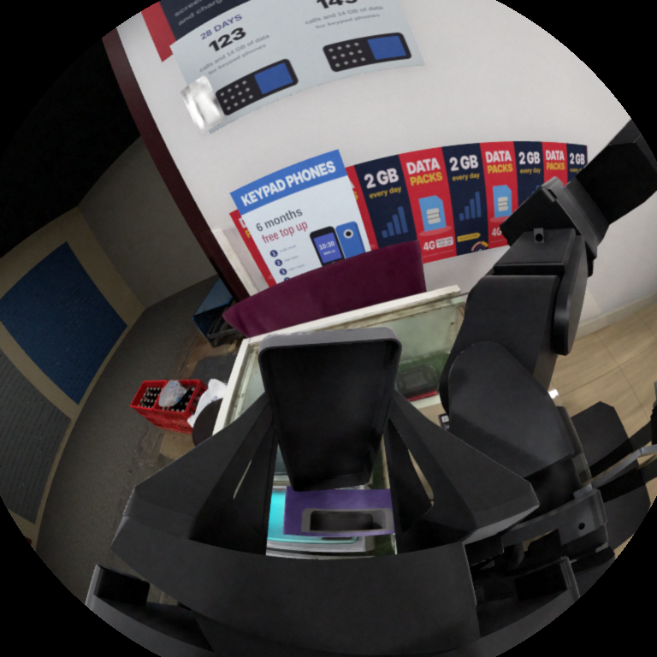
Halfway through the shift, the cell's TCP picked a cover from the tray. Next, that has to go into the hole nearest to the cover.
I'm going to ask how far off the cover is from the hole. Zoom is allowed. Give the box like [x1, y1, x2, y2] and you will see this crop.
[230, 260, 540, 570]
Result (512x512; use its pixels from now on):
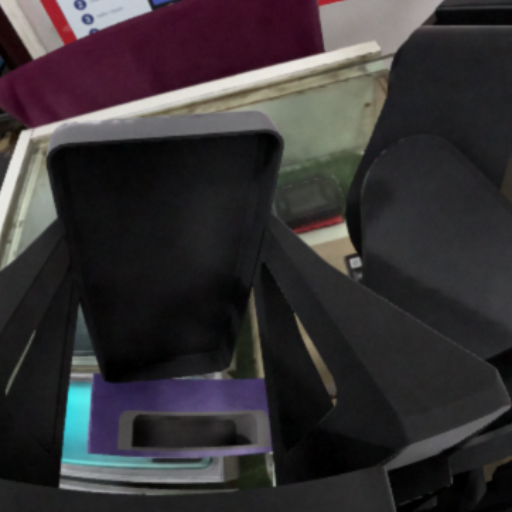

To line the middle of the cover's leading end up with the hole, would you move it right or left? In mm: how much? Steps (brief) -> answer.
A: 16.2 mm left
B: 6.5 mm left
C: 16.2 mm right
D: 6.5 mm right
Leading end at [165, 368], hole at [196, 431]
Gap along the axis ≈ 17.9 mm
Pushed straight in, it lands at [158, 376]
Its miss has a component of 38.2 px left
Scale that way ≈ 2.36 px/mm
Offset = 38.2 / 2.36 = 16.2 mm
Final answer: C

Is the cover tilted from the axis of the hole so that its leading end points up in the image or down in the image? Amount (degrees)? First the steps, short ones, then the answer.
Leading end at [165, 368]
50 mm back along its center line: [165, 302]
If it were straight, that would be at [197, 335]
The difference has a component of 34.3 px up in the image
At about 3.17 px/mm, that's 34.3 / 3.17 = 10.8 mm
Its tail end leans asin(10.8 / 50) = 12° that way, so its leading end points down in the image
Final answer: Down, 12°

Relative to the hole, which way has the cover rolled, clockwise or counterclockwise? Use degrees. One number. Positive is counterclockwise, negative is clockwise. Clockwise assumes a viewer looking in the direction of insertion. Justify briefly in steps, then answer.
Across its leading end, its midline runs from [107, 373] to [222, 361]
Matched to the hole, that would run from [107, 367] to [223, 366]
So it's rolled about 6° counterclockwise
Final answer: 6

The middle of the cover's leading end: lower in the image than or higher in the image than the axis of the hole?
Higher

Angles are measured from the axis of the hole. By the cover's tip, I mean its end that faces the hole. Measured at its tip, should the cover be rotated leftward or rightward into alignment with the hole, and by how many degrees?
Leftward, 10°

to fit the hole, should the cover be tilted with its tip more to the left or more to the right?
left

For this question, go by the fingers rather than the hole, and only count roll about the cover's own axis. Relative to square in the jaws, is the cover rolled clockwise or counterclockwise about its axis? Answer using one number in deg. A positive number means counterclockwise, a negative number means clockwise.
6
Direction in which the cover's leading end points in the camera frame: [0.00, 0.85, 0.52]
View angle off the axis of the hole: 14°
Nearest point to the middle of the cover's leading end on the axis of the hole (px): [208, 428]
